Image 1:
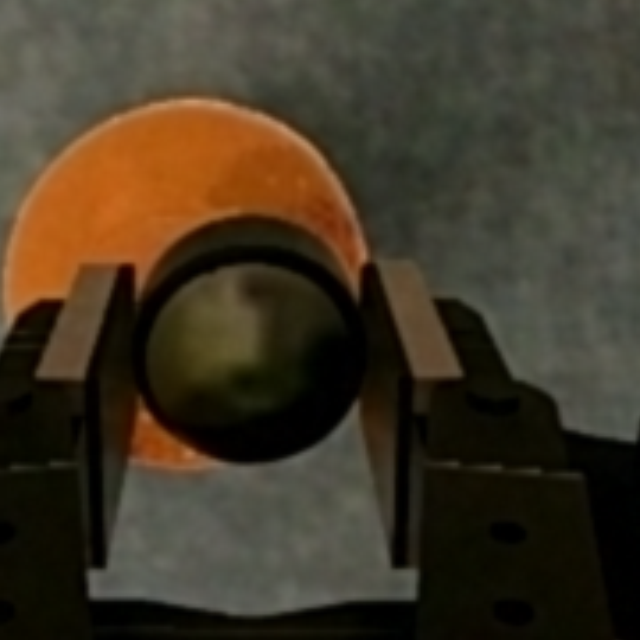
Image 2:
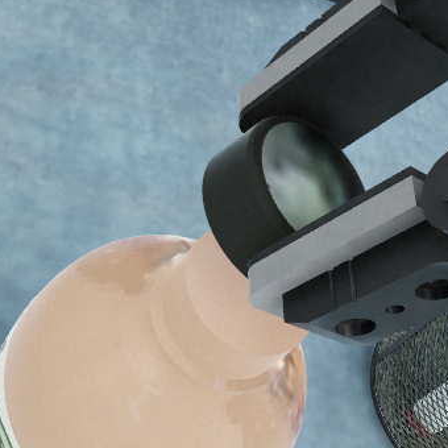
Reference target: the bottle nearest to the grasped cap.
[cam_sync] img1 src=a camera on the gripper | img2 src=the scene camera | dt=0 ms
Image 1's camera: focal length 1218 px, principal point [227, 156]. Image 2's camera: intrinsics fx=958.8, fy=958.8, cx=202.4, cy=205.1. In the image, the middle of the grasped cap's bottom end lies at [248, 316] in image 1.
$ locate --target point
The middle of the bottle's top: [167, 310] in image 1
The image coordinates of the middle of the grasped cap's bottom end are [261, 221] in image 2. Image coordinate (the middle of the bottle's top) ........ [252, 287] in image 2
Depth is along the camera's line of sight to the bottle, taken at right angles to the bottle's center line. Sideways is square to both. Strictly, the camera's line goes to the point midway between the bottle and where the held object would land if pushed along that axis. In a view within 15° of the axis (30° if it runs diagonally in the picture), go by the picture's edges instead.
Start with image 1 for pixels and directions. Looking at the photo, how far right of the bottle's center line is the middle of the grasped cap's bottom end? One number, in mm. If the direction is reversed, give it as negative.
11

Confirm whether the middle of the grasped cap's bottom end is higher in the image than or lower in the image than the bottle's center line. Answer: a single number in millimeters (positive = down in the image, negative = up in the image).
0

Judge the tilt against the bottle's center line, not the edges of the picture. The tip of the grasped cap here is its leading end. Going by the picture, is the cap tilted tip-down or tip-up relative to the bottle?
tip-up

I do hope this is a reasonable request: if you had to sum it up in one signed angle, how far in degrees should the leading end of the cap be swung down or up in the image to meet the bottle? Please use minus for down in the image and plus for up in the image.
-16°
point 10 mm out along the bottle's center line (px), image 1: [161, 318]
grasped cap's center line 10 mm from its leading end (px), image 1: [247, 346]
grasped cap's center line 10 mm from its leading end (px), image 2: [299, 198]
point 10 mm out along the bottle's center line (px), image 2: [277, 262]
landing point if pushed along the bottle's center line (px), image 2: [251, 233]
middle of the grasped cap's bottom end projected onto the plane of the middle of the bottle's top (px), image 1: [248, 313]

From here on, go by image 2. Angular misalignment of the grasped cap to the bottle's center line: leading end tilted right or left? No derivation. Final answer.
left

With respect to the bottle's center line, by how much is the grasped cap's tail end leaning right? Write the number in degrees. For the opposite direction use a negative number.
12
